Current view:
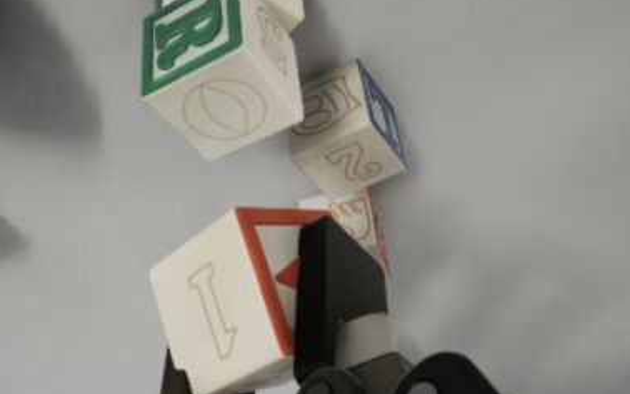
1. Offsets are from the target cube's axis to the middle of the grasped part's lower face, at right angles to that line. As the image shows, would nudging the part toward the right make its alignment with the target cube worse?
Yes
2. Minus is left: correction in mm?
-1.6 mm
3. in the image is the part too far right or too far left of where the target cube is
too far right
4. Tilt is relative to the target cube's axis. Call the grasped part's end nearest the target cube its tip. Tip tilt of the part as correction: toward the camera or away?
As correction, the tip should be tilted 16° away from the camera.
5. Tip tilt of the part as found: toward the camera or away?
As found, the tip is tilted 16° toward the camera.
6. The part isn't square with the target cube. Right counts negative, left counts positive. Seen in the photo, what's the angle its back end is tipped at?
-14°
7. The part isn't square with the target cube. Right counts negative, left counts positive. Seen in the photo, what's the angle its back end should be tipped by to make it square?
14°
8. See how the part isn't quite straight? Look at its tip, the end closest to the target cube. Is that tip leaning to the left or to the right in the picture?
Left
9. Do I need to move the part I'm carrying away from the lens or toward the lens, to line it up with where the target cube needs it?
I need to move it away from the lens.
